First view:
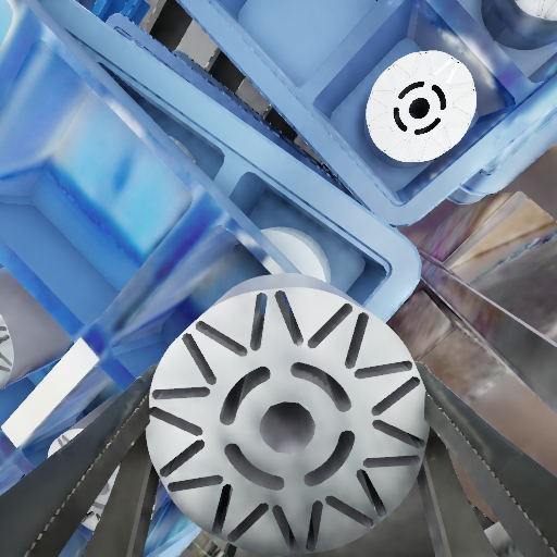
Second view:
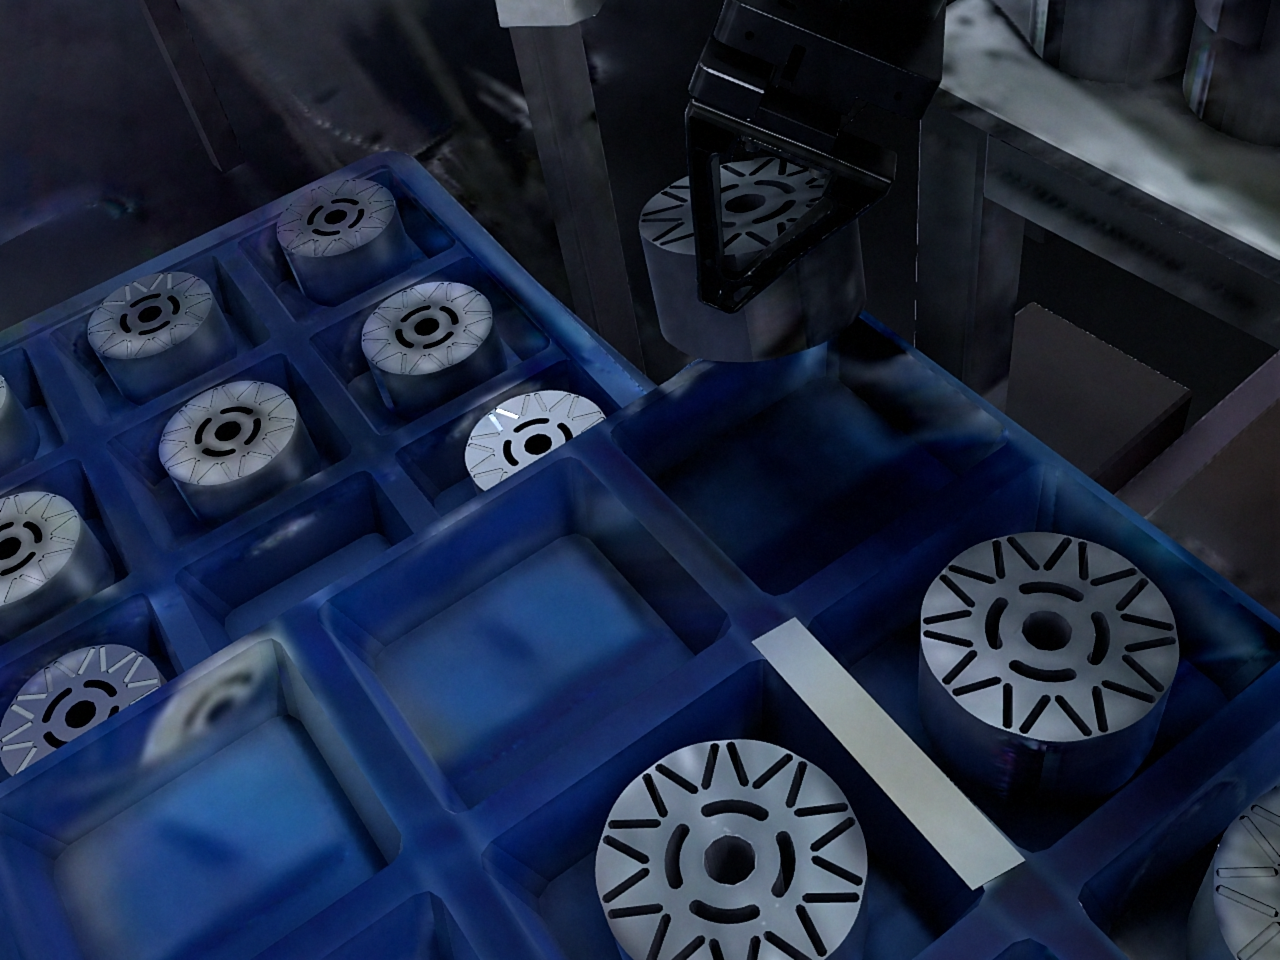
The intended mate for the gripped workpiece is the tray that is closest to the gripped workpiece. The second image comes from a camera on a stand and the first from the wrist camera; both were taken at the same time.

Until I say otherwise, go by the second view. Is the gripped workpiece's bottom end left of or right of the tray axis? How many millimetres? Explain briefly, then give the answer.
Leading end at (762, 306), tray at (804, 434)
Gap along the axis ≈ 29.4 mm
Pushed straight in, it lands at (767, 364)
Its miss has a component of 31.2 px left
Scale that way ≈ 2.74 px/mm
Offset = 31.2 / 2.74 = 11.4 mm
Answer: 11.4 mm left

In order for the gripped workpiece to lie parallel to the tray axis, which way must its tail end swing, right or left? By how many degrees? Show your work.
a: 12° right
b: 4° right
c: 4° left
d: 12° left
Leading end at (762, 306)
30 mm back along its center line: (750, 231)
If it were straight, that would be at (756, 241)
The difference has a component of 5.7 px left
At about 2.92 px/mm, that's 5.7 / 2.92 = 2.0 mm
Its tail end leans asin(2.0 / 30) = 4° that way, so its leading end points right
Answer: b

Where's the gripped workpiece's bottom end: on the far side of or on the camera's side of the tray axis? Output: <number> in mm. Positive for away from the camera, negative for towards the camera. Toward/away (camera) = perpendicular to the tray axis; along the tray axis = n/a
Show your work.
The second view: leading end at (762, 306), tray at (804, 434)
The first view: leading end at (284, 368), tray at (230, 365)
Let g be the gap along the axis, d the offset away from the second view's camera, and s the offset to the right in the second view
s ≈ -11.4 mm
In the second view it looks 46.8 mm out along the axis: 0.67 g + 0.74 d + 0.01 s = 46.8
In the first view it looks -11.9 mm out along the axis: 0.56 g - 0.6 d + 0.57 s = -11.9
Solving: g = 29.6 mm, d = 36.6 mm
Answer: 36.6

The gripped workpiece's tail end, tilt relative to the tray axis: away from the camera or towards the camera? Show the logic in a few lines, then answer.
If it were straight, the gripped workpiece would be seen about 48° from end-on
It's seen about 61° from end-on
Its tail end leans 61 - 48 = 13° away from the camera, so its leading end points towards the camera
Answer: Away

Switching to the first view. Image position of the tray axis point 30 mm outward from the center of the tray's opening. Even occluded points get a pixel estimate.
(204, 398)

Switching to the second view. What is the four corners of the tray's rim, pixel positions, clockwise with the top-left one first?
(602, 432), (829, 294), (1018, 436), (773, 603)

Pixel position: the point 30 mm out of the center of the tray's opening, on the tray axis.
(800, 375)

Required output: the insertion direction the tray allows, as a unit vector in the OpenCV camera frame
[0.14, 0.64, 0.75]

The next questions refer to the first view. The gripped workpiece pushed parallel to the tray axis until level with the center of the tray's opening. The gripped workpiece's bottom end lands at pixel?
(297, 339)

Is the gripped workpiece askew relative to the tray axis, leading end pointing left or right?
Left

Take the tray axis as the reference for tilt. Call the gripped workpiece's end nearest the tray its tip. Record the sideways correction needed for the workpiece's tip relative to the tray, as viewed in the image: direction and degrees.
Right, 13°
